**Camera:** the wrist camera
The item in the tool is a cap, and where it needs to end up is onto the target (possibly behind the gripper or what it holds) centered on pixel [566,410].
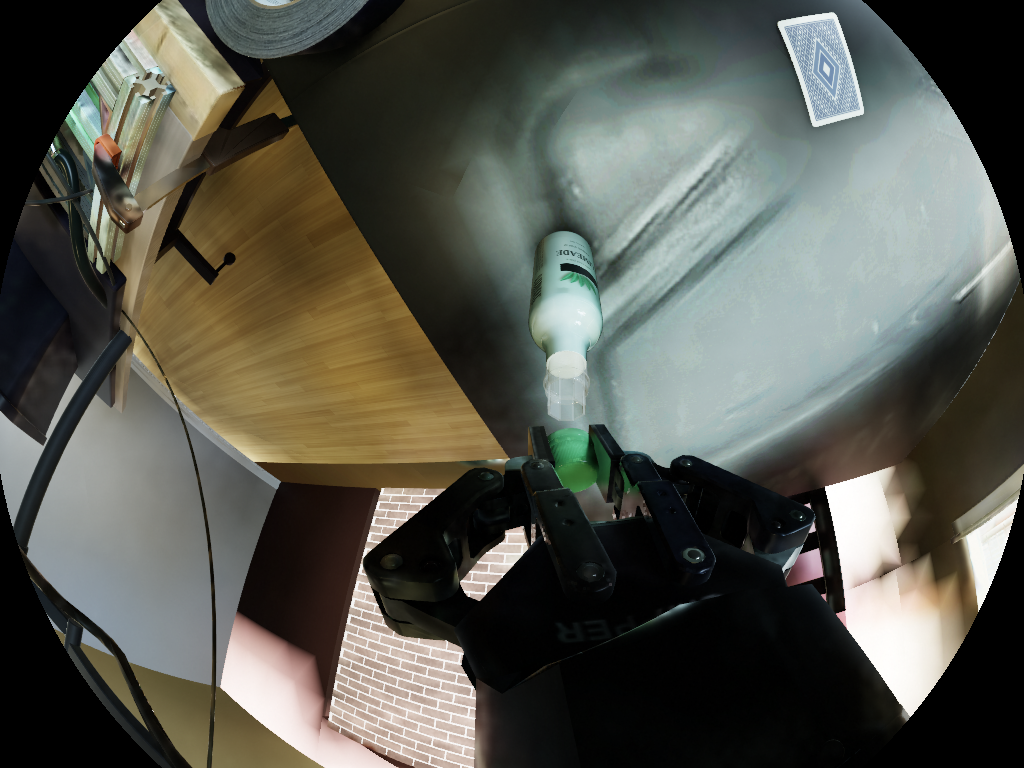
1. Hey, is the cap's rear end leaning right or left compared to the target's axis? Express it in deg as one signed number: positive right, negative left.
10
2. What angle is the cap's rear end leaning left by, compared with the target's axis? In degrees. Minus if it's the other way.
-10
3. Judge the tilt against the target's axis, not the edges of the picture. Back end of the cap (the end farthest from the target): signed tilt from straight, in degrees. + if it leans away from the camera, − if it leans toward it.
-10°
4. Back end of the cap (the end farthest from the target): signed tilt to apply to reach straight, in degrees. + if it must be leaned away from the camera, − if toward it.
10°
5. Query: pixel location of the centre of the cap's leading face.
(566, 445)
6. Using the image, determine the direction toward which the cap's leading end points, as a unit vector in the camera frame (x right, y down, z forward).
[-0.06, -0.62, 0.78]
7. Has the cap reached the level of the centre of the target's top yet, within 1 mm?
No
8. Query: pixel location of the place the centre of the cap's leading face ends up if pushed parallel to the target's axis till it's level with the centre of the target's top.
(566, 409)
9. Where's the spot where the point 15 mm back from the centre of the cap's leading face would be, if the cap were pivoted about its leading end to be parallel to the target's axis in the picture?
(566, 474)
